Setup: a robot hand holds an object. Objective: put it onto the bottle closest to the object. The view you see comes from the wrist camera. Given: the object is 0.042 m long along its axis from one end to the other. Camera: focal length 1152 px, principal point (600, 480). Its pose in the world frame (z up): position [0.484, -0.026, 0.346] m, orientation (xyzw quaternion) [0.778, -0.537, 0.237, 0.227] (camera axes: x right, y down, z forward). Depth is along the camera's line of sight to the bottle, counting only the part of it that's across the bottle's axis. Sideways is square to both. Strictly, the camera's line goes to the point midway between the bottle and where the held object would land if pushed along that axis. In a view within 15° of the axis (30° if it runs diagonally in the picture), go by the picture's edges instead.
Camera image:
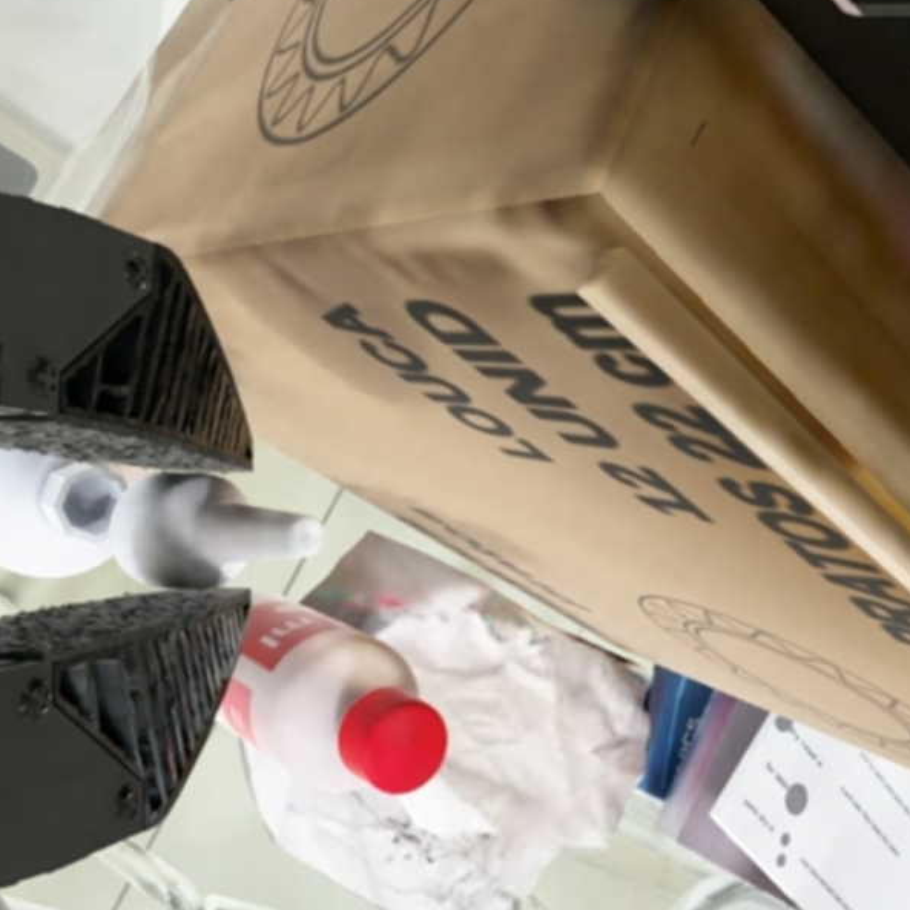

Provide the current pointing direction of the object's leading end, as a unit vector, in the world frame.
[-0.16, 0.15, -0.98]
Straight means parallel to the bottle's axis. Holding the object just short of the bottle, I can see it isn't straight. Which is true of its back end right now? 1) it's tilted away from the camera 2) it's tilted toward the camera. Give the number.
1
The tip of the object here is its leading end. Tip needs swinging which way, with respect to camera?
Away from the camera.
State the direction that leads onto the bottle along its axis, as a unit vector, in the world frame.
[0.00, 0.00, -1.00]
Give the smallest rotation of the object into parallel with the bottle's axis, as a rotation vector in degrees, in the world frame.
[-8, -9, 0]
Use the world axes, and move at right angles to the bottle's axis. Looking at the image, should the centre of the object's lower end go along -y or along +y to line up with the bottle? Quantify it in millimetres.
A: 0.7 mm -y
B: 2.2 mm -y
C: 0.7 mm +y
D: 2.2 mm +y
D
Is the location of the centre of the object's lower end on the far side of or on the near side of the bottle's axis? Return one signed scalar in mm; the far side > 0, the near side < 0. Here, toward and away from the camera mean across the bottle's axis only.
2.1
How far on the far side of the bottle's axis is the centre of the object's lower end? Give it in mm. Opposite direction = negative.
2.1
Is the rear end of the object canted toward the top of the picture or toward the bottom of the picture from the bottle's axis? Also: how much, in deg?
Up, 10.0°
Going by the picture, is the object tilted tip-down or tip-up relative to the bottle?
tip-down
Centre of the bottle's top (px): (95, 505)
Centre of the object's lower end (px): (163, 529)
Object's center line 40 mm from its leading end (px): (301, 535)
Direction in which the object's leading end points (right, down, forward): [-0.75, 0.01, 0.66]
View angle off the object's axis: 28.1°
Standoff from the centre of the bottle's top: 33.9 mm
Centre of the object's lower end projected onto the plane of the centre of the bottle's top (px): (107, 506)
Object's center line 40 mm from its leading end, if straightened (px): (252, 567)
